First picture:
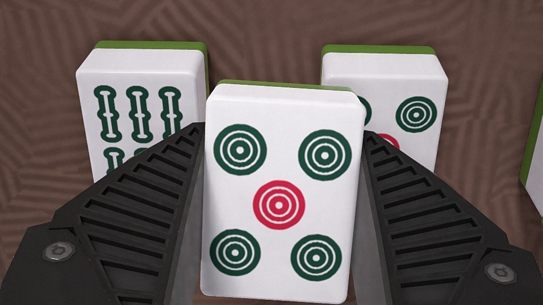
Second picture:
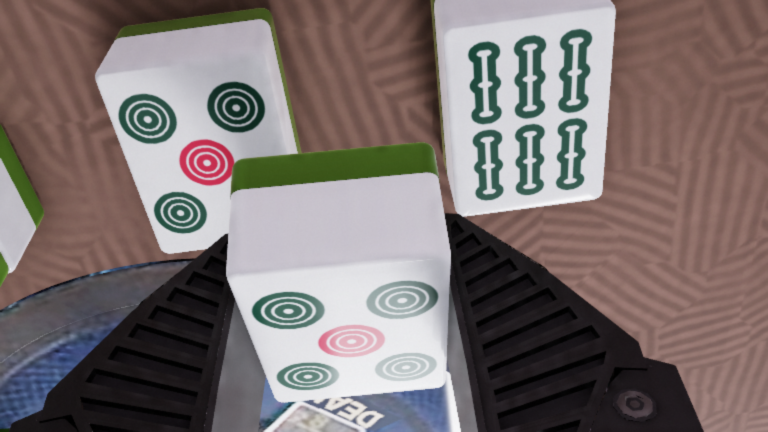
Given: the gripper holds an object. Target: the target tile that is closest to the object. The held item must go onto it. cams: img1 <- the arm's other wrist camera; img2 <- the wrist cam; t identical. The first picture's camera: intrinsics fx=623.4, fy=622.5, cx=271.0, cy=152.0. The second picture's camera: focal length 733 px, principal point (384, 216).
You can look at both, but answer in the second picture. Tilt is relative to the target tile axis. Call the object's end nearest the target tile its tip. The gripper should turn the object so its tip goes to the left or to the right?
So the tip goes to the right.

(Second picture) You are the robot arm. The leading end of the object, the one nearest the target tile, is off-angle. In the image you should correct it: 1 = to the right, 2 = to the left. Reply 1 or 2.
1

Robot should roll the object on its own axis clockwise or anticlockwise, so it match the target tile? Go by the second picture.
anticlockwise

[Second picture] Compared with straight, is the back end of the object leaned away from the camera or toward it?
Away from the camera

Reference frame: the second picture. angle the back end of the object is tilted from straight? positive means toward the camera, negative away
-15°

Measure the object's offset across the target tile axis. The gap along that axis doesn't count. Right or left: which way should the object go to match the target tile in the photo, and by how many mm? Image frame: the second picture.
Left, 30.1 mm
